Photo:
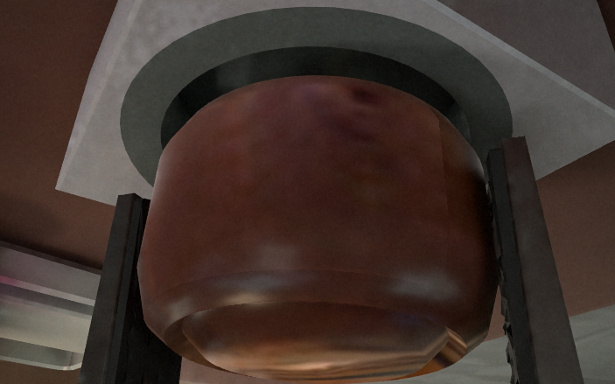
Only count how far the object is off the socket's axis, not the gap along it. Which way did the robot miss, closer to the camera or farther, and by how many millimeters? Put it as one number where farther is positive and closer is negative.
-1.9 mm
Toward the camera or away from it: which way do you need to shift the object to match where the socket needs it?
Away
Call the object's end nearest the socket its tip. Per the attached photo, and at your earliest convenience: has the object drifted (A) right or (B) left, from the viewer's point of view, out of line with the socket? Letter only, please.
A
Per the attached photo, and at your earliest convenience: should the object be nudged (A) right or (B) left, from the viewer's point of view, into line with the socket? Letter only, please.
B
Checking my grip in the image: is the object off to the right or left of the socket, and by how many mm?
Right, 1.3 mm
